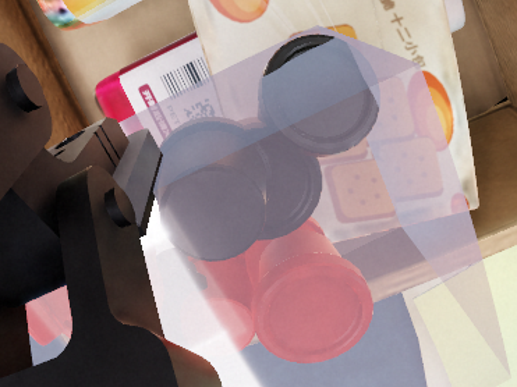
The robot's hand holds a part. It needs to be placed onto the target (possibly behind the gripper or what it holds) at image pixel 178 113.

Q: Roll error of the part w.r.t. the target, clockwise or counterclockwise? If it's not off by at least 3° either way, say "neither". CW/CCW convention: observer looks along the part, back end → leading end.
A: neither
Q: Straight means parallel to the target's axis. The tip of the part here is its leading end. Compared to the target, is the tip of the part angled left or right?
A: Left.
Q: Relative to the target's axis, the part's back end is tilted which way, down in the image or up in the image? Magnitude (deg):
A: 1° up
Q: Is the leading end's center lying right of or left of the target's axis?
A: Right
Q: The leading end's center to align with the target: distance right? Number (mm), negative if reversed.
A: -31.6
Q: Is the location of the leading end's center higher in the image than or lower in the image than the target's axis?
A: Lower
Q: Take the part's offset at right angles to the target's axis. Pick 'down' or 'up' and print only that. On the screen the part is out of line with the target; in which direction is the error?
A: down
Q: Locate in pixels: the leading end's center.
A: (218, 202)
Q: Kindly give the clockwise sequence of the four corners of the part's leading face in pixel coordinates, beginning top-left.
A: (26, 172), (317, 24), (401, 226), (141, 342)
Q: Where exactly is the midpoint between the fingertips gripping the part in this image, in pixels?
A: (206, 305)
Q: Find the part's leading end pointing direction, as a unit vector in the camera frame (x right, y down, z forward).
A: [-0.07, -0.33, 0.94]
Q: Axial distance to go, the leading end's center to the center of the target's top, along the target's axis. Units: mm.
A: 76.2 mm
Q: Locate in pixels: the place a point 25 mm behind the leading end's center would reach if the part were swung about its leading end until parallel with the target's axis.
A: (205, 236)
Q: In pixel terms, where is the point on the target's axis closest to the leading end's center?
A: (126, 169)
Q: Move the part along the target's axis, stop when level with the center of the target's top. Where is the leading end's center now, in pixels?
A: (245, 136)
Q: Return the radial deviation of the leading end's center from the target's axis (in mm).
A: 33.3
